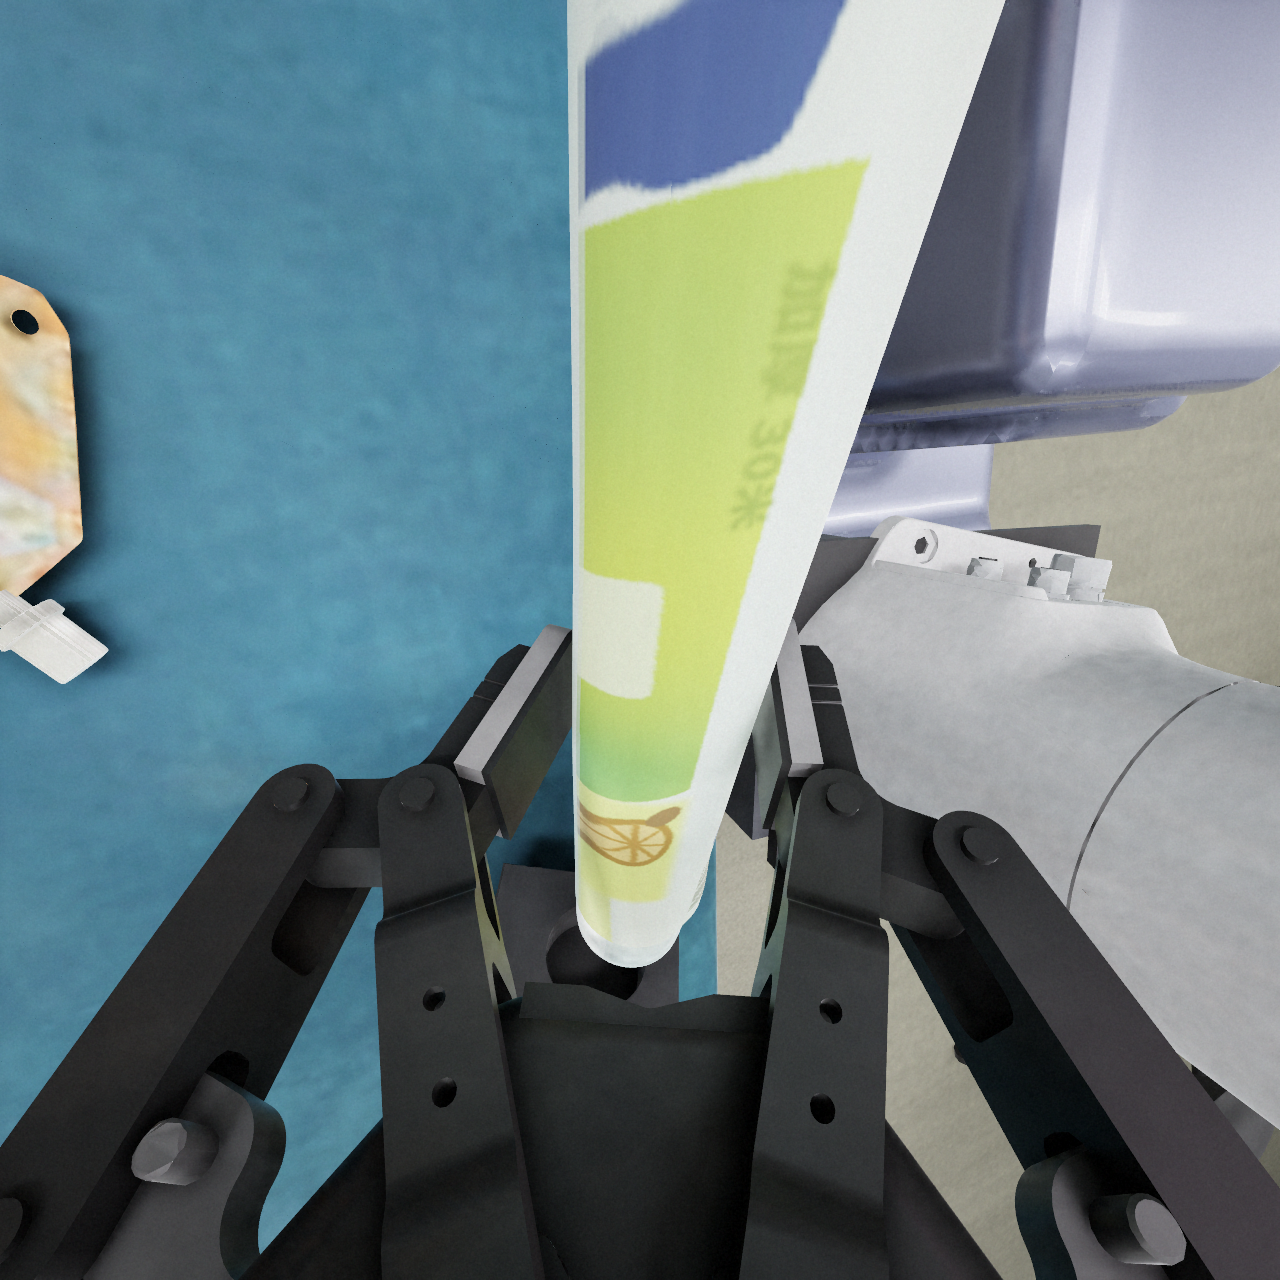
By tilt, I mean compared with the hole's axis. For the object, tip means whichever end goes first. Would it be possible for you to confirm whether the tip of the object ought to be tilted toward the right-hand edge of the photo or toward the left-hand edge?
It ought to be tilted toward the left-hand edge.
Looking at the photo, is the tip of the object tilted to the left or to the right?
To the right.
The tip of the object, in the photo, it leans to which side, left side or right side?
right
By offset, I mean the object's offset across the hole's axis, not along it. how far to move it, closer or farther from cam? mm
closer, 6 mm
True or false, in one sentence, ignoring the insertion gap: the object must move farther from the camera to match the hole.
False, it must not move farther from the camera.
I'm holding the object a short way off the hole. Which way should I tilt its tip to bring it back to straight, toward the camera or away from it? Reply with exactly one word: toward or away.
toward
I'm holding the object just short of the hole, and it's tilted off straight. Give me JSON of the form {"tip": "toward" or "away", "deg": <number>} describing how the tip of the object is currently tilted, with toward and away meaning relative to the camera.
{"tip": "away", "deg": 3}
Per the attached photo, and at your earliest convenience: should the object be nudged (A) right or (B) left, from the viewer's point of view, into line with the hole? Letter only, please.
B
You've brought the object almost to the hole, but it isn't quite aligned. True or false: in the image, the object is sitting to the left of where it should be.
False
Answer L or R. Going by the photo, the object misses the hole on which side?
R
